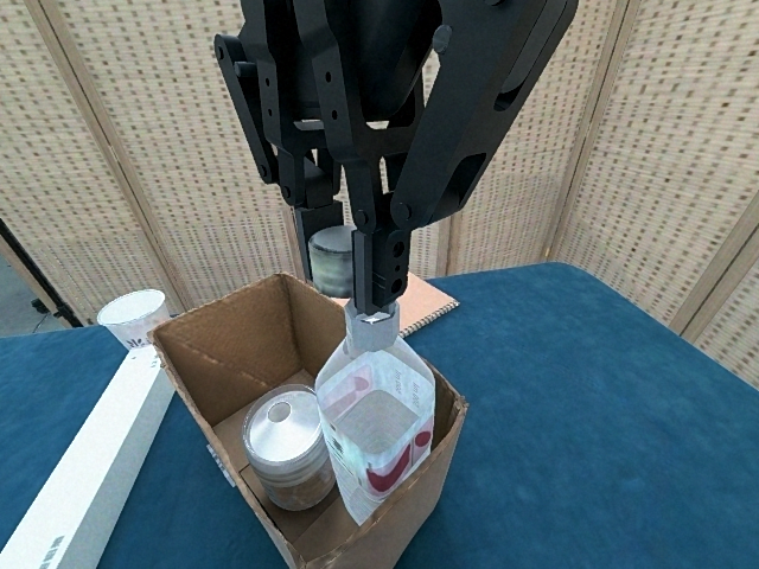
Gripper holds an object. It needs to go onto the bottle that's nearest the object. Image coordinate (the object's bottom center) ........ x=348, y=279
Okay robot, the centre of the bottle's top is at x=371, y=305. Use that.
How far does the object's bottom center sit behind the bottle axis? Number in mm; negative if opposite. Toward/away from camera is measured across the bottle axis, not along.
6

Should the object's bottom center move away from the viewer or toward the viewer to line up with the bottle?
Toward

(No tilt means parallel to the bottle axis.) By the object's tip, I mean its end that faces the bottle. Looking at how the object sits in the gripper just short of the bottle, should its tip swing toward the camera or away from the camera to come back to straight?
Its tip should swing 2° away from the camera.

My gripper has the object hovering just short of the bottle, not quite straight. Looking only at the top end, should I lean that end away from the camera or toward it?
Toward the camera.

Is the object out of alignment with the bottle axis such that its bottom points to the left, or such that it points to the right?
Left
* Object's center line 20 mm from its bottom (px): x=345, y=239
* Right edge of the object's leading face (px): x=382, y=277
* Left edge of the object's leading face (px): x=312, y=281
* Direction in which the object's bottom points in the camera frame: [0.00, 0.85, 0.52]
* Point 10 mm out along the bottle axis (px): x=370, y=288
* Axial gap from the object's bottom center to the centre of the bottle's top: 12 mm
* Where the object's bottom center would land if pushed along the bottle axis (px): x=350, y=299
